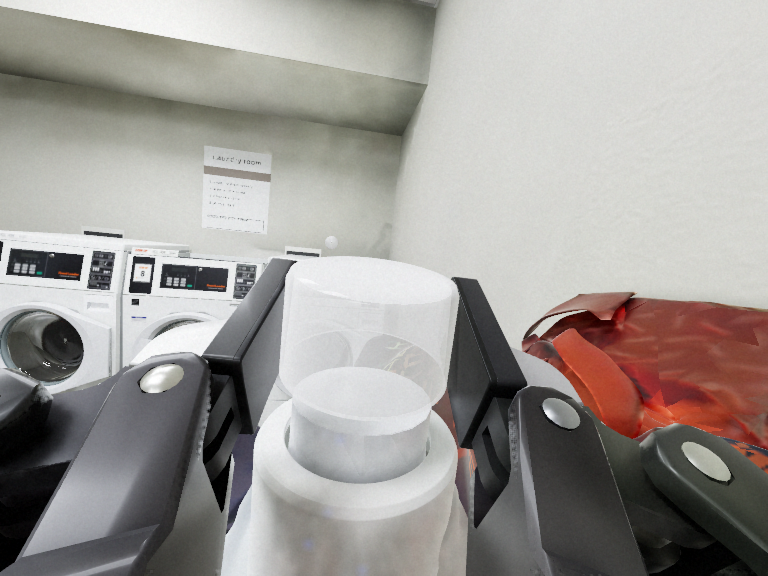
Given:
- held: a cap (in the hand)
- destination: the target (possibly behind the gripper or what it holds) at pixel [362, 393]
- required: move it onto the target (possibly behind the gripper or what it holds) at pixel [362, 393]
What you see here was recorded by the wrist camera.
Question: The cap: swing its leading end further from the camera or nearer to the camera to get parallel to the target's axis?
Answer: nearer
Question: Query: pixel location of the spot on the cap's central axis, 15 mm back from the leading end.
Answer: x=371, y=313
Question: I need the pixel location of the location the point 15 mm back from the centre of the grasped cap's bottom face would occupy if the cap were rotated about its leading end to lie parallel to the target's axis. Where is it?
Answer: x=370, y=311
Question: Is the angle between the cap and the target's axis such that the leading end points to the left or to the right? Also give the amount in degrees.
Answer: 0.8 degrees left
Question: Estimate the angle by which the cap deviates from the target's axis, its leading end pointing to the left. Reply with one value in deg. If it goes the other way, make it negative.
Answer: 0.8
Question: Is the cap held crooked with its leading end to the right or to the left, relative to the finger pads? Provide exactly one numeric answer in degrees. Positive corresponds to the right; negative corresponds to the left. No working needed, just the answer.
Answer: 0.0
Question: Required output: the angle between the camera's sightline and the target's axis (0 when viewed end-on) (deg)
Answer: 63.2
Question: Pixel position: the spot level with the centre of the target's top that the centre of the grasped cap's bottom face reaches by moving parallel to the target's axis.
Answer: x=361, y=398
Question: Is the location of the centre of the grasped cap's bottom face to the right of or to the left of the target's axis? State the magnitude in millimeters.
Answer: 0.1 mm left
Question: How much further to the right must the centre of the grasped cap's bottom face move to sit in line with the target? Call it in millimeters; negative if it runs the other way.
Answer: 0.1
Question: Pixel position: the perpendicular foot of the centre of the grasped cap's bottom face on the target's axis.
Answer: x=366, y=359
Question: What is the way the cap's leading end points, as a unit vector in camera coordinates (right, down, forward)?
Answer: [-0.12, 0.96, 0.26]
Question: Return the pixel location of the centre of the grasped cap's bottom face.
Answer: x=365, y=363
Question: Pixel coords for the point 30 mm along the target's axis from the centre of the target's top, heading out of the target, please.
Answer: x=372, y=293
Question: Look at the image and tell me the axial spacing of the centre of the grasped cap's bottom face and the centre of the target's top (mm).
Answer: 10.4
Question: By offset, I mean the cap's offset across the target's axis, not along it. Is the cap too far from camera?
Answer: No
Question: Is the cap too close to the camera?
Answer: Yes.
